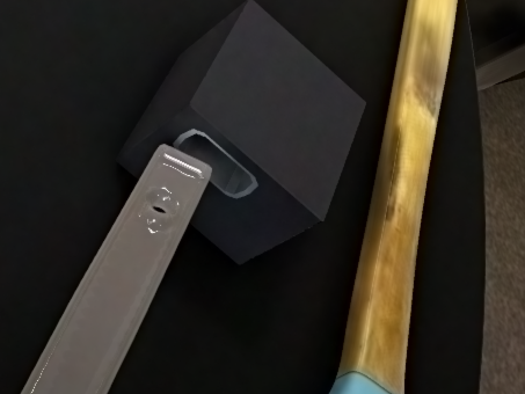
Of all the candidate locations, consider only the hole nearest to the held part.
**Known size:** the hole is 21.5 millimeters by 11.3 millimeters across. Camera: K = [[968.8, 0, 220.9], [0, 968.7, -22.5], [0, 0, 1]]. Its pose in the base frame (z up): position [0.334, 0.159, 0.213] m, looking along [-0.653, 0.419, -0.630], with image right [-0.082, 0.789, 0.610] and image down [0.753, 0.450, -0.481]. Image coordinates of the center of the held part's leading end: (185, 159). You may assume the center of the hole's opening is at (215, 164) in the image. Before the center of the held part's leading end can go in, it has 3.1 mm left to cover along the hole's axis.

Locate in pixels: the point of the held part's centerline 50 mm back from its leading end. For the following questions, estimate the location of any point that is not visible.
(109, 300)
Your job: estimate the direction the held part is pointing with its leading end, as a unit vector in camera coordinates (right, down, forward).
[0.30, -0.46, 0.83]
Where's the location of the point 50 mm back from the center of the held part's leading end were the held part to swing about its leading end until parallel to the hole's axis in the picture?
(101, 314)
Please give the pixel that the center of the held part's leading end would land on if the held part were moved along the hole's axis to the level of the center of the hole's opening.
(190, 150)
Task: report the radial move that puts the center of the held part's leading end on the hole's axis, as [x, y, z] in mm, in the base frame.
[2.4, 6.7, 2.7]
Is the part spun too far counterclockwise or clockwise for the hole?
Counterclockwise
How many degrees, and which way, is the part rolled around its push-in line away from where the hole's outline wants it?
22° counterclockwise.
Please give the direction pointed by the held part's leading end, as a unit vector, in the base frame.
[-0.92, 0.38, -0.12]
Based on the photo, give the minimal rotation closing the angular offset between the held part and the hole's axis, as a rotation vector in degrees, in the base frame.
[2, 6, 2]
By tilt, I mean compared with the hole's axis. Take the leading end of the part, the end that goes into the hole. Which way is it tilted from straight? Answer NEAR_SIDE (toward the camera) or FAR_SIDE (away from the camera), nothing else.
FAR_SIDE
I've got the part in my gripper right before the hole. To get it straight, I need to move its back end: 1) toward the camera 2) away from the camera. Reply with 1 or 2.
2
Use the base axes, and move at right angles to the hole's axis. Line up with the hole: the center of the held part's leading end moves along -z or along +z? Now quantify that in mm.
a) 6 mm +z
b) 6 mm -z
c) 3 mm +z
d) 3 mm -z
c
